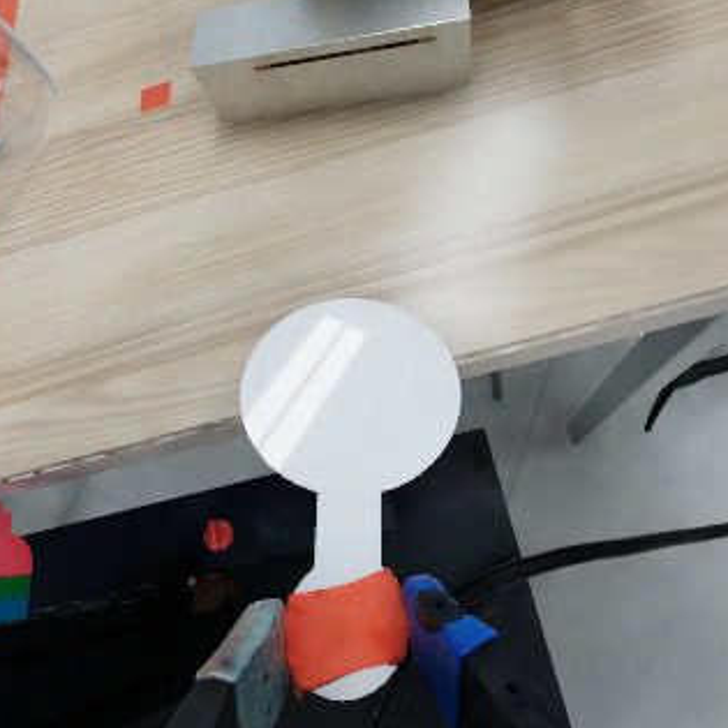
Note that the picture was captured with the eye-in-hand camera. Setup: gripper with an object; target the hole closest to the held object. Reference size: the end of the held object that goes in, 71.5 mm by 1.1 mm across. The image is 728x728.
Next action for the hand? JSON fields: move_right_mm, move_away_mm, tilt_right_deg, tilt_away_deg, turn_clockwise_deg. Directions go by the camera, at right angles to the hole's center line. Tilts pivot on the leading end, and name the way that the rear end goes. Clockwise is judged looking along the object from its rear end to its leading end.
{"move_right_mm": -7.6, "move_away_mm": 2.0, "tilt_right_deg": 0, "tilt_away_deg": 11, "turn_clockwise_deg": -13}
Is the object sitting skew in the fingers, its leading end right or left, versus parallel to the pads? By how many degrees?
right, 6 degrees
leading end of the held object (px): [353, 298]
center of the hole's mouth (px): [341, 54]
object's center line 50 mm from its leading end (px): [351, 426]
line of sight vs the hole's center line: 37 degrees
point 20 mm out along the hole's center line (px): [340, 84]
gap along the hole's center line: 131 mm
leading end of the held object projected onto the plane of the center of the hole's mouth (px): [358, 51]
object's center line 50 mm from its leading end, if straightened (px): [351, 434]
